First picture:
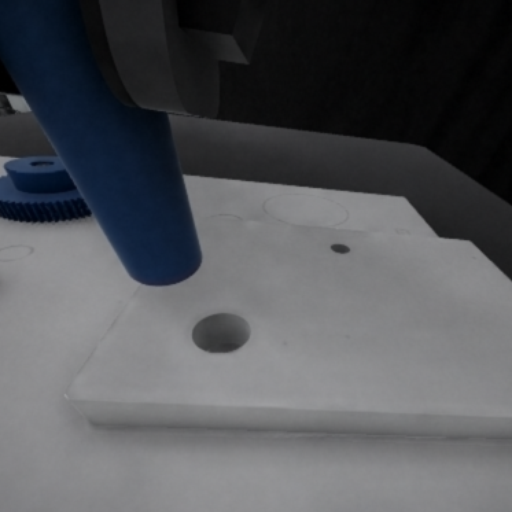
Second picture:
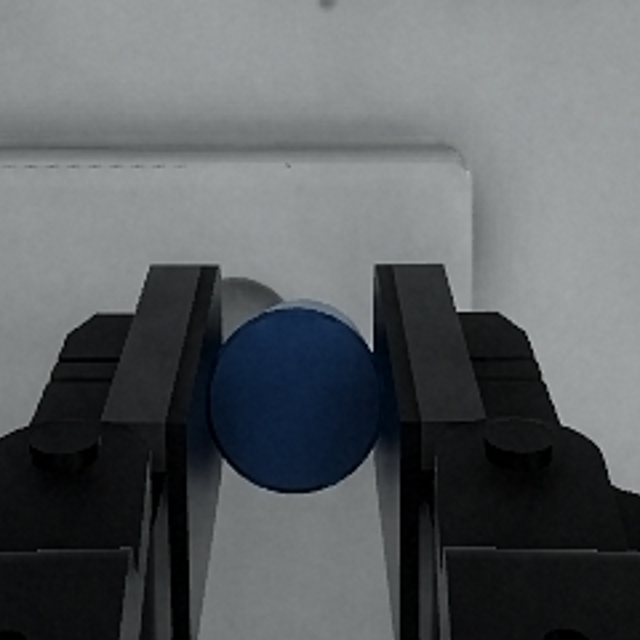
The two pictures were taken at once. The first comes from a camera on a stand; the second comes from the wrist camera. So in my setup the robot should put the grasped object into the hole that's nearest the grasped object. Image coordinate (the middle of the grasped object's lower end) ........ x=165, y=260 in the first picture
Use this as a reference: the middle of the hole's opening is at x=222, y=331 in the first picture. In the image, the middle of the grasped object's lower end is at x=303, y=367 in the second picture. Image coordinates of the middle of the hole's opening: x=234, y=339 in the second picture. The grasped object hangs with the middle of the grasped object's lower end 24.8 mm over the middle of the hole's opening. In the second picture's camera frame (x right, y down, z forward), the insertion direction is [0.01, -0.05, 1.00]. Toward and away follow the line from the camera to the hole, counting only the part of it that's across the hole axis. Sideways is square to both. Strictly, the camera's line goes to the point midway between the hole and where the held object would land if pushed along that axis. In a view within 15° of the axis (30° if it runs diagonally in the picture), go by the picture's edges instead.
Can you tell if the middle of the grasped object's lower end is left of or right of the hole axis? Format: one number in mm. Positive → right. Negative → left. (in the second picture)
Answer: 9.0
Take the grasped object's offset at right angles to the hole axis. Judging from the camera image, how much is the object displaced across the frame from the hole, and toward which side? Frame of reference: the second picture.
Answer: 9.0 mm toward the right
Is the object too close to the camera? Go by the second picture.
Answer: Yes.
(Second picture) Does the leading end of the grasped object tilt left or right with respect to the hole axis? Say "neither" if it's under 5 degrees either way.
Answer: neither
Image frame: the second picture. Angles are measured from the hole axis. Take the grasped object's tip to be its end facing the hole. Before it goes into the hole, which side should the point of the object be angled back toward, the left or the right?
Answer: It should be angled back toward the left.
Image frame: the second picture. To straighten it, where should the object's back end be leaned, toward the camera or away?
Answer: It should be leaned away from the camera.
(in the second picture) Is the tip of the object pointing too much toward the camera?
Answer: No
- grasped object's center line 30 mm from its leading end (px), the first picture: x=95, y=86
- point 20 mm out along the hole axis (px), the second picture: x=226, y=384
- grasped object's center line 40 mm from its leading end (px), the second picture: x=296, y=392
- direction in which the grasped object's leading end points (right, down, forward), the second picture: [0.01, 0.18, 0.98]
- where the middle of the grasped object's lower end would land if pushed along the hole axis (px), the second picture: x=304, y=314
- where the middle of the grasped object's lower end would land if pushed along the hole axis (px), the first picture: x=186, y=337
